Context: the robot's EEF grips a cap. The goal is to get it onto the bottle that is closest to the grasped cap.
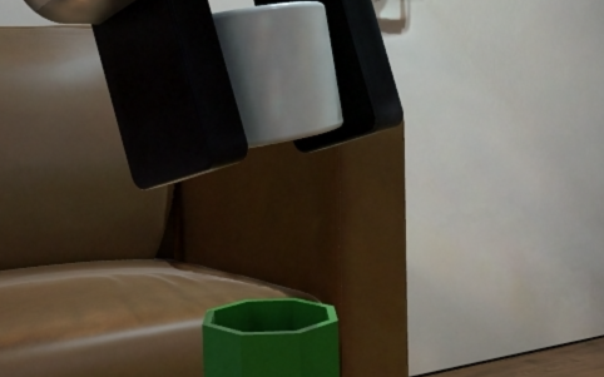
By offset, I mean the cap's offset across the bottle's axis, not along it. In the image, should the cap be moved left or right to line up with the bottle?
Right

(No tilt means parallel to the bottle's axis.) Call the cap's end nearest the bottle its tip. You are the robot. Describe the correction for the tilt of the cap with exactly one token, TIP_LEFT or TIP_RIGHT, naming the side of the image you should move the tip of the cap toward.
TIP_LEFT

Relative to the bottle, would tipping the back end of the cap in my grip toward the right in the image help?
Yes

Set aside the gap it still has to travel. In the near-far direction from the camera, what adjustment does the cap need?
Move it farther from the camera.

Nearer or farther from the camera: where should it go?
farther
